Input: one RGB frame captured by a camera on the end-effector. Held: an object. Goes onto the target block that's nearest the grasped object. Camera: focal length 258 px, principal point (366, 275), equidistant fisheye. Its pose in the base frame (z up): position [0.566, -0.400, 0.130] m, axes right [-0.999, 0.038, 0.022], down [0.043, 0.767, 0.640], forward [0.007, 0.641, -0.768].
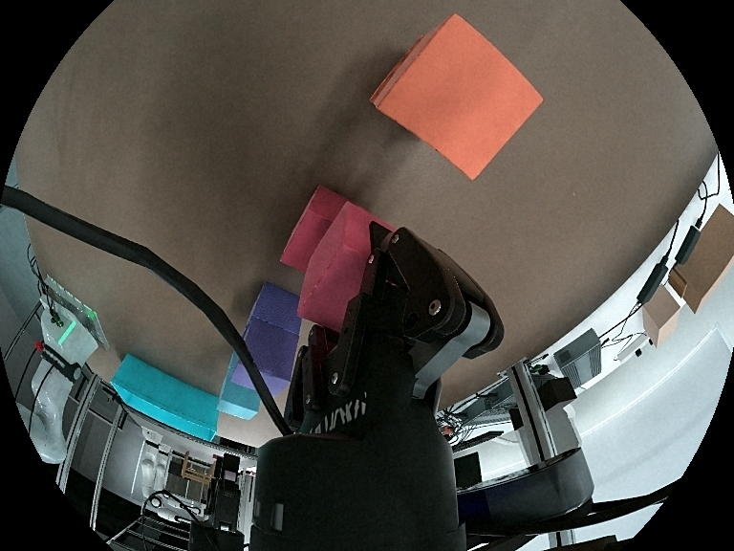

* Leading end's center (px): (360, 249)
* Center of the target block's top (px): (324, 252)
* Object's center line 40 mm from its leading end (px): (359, 284)
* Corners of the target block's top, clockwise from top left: (307, 208), (373, 243), (337, 288), (279, 261)
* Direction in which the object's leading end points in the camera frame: [-0.01, -0.64, 0.77]
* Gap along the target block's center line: 16 mm
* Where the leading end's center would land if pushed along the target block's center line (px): (360, 238)

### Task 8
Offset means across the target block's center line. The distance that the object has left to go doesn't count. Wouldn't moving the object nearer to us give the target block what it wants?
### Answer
No

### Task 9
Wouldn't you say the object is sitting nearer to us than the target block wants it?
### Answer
Yes

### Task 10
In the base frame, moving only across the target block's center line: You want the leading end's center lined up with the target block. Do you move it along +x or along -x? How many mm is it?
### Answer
+x, 31 mm

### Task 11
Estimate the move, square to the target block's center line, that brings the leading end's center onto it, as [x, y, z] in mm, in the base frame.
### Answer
[31.2, 12.5, 0.0]

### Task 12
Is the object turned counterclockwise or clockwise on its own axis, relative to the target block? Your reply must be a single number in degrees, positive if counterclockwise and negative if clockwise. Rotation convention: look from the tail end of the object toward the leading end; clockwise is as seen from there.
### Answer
1

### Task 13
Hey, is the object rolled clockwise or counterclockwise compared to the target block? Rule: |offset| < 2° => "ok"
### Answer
ok

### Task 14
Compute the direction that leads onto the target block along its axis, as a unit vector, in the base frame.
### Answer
[0.00, 0.00, -1.00]
